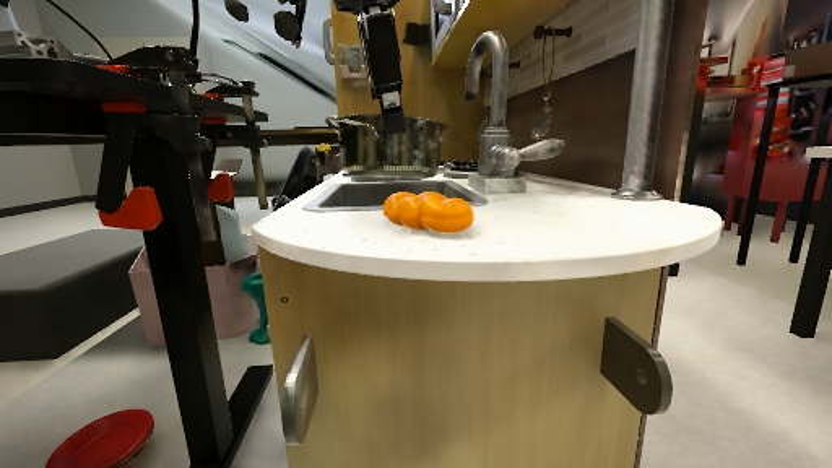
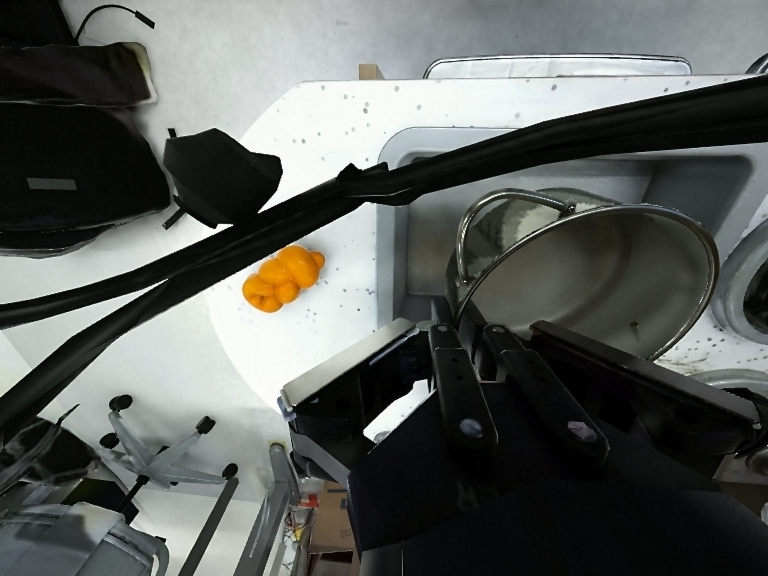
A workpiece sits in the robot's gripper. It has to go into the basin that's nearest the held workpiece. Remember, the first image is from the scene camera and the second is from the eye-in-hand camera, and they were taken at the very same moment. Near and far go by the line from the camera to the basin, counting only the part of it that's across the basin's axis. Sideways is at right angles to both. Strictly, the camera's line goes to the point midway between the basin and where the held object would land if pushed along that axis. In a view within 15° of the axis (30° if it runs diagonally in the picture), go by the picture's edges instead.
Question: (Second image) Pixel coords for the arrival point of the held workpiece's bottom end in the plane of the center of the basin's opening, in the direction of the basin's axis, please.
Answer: (516, 257)

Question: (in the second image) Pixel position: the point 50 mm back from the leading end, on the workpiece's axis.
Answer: (562, 312)

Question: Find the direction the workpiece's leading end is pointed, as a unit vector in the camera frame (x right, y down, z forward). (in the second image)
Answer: [-0.02, -0.55, 0.83]

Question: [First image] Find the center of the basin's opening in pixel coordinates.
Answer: (395, 190)

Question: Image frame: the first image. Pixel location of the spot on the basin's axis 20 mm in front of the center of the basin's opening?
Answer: (394, 175)

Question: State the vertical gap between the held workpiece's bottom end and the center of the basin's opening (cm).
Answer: 1.94 cm

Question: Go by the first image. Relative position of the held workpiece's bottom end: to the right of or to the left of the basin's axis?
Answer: left

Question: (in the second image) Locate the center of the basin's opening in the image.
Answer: (538, 266)

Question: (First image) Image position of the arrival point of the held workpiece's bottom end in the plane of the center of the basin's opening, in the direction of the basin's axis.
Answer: (390, 192)

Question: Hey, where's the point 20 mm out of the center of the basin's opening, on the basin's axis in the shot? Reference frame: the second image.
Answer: (549, 278)

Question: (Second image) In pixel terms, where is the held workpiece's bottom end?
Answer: (524, 268)

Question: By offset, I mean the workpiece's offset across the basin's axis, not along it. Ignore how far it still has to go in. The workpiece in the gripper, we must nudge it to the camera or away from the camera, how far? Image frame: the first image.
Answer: Away from the camera, 18.4 mm.

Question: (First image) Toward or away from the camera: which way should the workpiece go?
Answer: Away from the camera

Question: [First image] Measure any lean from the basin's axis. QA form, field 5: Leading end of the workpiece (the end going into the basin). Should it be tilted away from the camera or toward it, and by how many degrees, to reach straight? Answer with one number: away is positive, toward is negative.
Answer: 6°

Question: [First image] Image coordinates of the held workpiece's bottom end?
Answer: (389, 176)

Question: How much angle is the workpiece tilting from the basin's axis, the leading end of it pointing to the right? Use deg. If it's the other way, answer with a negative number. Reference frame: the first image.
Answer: -4

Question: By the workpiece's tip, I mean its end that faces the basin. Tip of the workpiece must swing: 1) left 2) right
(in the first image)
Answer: 2

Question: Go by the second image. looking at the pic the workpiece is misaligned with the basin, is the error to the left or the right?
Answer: to the left

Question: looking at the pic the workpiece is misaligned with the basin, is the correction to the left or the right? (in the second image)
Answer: to the right
